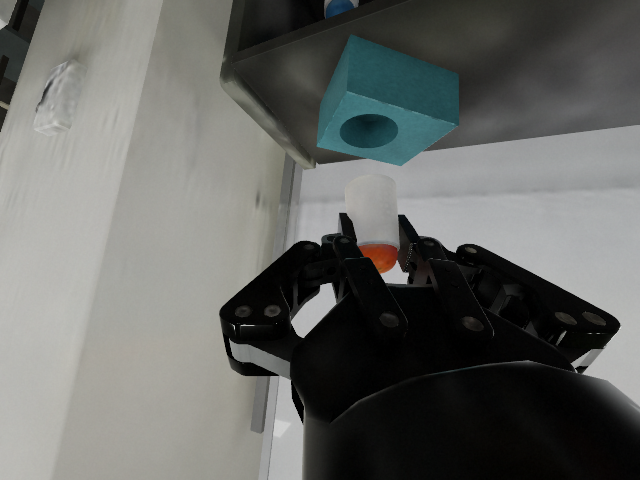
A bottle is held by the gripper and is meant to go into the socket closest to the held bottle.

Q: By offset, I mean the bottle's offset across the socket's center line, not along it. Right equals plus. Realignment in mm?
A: -3.1 mm
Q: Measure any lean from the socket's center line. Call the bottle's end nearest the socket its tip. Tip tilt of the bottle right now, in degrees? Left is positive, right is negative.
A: +5°
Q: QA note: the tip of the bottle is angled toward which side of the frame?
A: Left
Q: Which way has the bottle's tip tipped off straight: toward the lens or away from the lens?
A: Away from the lens, by 11°.
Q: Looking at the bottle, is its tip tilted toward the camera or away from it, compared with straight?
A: away
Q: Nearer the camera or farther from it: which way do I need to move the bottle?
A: Nearer the camera.
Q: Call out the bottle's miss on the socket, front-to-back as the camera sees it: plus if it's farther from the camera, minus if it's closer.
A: +13.8 mm
